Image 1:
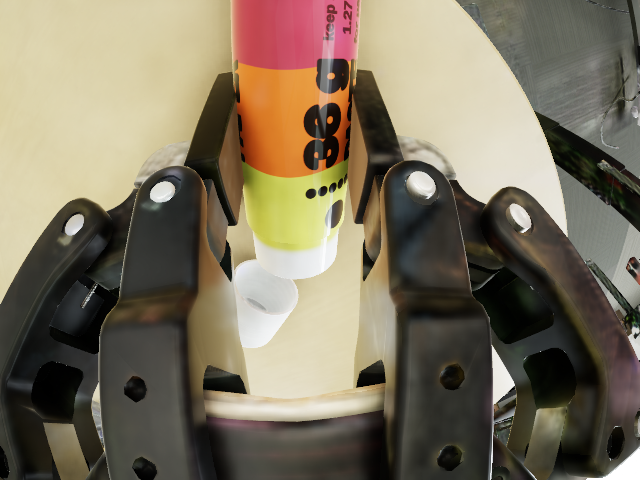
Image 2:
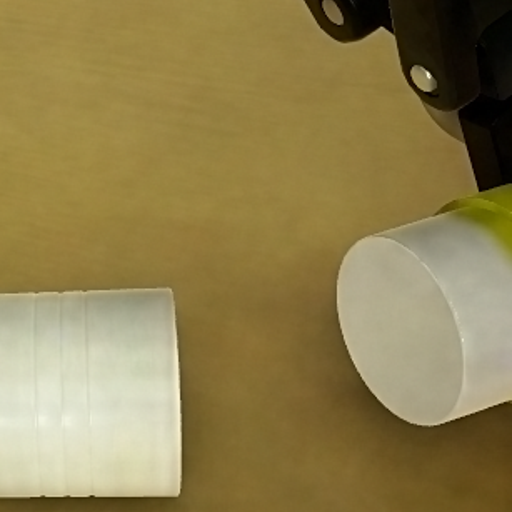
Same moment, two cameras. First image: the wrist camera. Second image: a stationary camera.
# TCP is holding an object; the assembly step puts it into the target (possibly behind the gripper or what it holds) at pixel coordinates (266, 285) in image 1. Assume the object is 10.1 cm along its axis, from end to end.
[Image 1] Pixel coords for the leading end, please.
(296, 250)
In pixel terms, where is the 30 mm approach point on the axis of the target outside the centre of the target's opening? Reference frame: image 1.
(297, 232)
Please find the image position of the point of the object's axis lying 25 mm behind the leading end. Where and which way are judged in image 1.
(294, 183)
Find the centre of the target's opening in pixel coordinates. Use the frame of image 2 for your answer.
(174, 391)
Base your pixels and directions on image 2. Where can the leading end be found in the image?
(395, 331)
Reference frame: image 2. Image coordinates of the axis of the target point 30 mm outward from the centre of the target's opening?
(398, 386)
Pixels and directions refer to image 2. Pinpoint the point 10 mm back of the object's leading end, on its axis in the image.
(458, 311)
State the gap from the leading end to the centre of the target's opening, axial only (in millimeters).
29.0
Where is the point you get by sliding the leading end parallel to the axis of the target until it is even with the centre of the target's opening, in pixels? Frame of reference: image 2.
(174, 337)
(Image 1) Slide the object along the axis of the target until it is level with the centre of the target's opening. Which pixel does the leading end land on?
(264, 301)
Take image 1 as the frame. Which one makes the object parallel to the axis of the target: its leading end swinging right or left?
left
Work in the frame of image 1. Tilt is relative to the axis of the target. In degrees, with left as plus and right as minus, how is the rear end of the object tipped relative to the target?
+24°
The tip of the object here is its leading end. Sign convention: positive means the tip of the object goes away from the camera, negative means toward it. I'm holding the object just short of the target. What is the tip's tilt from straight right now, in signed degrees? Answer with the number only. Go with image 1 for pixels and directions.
10
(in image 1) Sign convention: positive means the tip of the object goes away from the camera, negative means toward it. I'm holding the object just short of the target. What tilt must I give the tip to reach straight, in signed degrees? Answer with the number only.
-10
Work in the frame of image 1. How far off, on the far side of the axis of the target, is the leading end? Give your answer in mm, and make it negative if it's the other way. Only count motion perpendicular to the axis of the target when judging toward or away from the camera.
-8.5
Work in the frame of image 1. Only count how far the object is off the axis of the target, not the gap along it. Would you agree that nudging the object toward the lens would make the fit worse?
Yes
